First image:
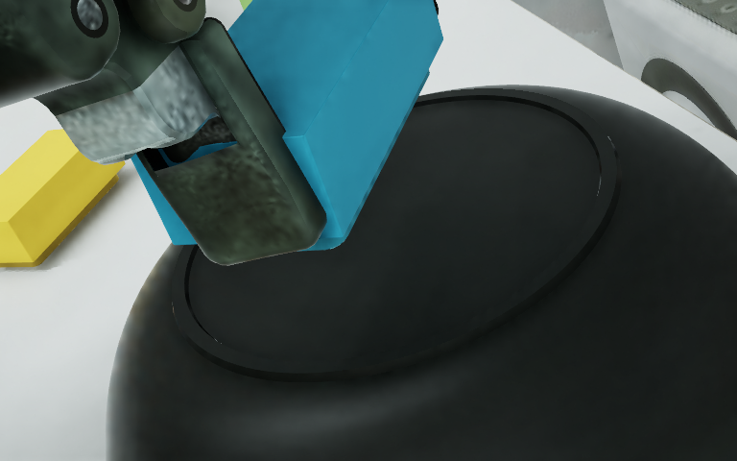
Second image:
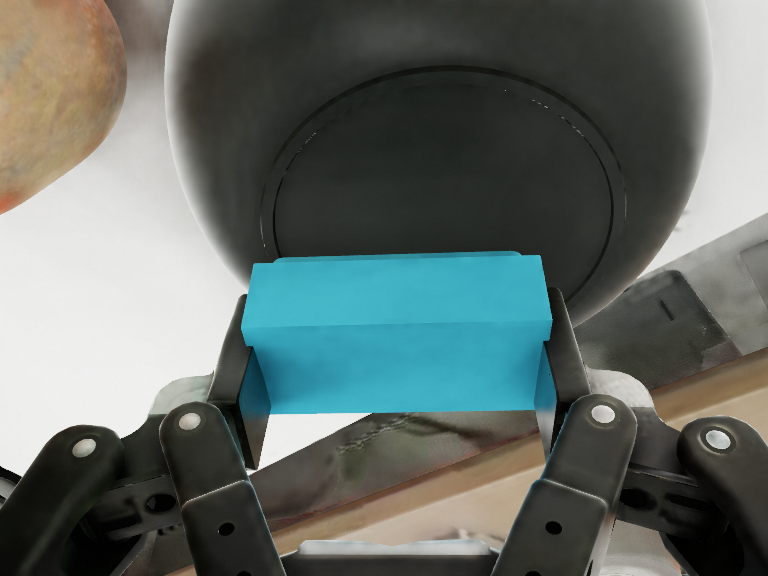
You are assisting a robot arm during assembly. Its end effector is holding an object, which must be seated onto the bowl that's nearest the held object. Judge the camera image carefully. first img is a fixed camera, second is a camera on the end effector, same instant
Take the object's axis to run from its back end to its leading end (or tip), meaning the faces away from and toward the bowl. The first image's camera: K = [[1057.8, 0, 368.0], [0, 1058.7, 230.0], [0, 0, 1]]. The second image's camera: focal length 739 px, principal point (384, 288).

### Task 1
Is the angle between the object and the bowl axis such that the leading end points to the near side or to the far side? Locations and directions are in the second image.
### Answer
Near side
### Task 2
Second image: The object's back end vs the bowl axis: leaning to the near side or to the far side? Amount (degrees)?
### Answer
2° to the far side
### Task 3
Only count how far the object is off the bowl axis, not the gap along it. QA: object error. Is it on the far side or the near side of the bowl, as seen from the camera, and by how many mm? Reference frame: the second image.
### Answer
Near side, 0.8 mm
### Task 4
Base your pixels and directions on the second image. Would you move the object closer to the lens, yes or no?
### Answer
No
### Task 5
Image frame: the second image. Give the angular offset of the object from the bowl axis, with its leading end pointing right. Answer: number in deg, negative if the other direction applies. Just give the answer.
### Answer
0
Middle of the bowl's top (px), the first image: (386, 213)
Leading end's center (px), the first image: (327, 154)
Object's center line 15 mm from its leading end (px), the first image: (302, 85)
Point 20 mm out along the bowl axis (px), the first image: (354, 132)
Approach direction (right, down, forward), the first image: [0.32, 0.79, 0.52]
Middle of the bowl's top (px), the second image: (441, 234)
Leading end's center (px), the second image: (398, 292)
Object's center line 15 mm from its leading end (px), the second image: (398, 340)
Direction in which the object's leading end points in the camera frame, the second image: [0.02, -0.72, 0.69]
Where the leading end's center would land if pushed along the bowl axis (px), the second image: (398, 233)
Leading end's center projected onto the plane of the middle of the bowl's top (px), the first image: (366, 248)
